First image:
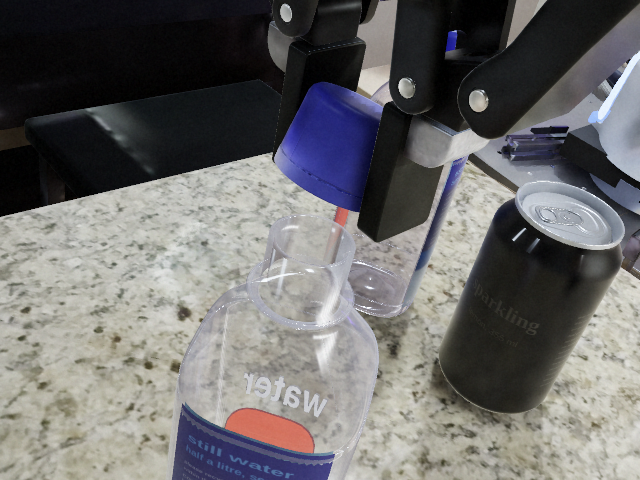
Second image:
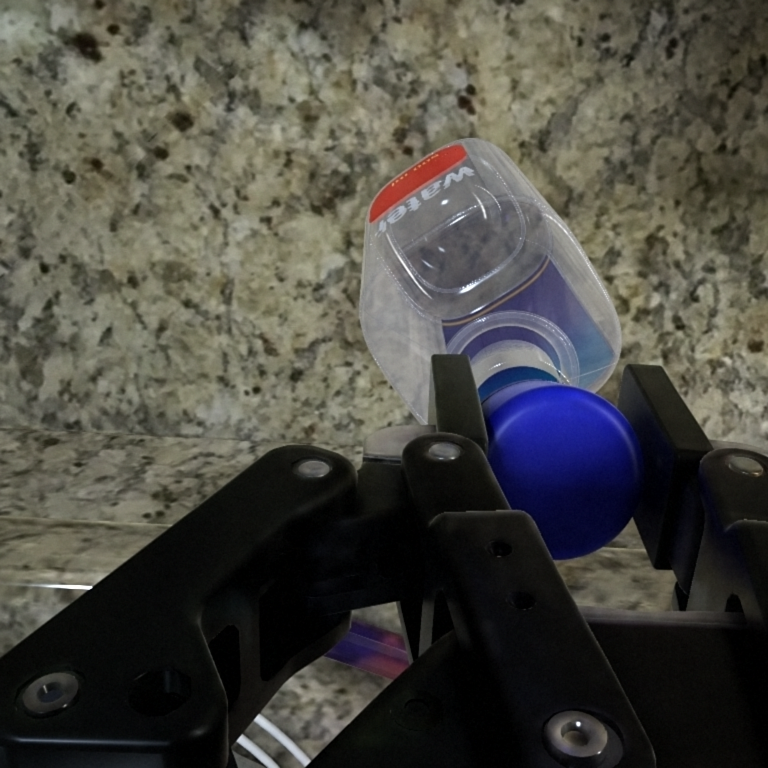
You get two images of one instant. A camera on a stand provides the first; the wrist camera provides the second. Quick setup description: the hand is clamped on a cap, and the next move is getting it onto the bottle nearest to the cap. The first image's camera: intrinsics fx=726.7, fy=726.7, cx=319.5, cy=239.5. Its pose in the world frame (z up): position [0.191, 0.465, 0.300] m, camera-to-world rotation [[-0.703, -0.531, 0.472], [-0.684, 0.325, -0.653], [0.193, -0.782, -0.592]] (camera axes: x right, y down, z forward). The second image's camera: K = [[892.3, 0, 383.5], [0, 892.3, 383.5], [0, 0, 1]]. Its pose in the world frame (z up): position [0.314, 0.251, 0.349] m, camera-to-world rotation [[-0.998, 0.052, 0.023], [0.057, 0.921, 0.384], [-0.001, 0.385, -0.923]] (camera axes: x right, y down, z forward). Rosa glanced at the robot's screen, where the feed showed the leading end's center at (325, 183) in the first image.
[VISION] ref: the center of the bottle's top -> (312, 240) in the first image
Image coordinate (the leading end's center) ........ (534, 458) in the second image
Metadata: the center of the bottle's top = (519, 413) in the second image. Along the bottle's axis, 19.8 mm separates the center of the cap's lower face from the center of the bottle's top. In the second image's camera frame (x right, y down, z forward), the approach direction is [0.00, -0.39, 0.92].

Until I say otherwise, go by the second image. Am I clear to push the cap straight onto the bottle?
Not yet. Swing the cap's tail end 7.6 deg to the left and 19.4 deg further from the camera, pivoting on its leading end. Then push it straight on.
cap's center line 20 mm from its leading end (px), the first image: (359, 117)
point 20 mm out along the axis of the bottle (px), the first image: (326, 181)
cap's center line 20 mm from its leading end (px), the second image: (555, 472)
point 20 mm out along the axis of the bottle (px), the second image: (534, 456)
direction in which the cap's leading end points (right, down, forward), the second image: [-0.01, -0.03, 1.00]
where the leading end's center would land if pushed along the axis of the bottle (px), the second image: (520, 415)
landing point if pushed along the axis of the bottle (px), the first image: (311, 240)
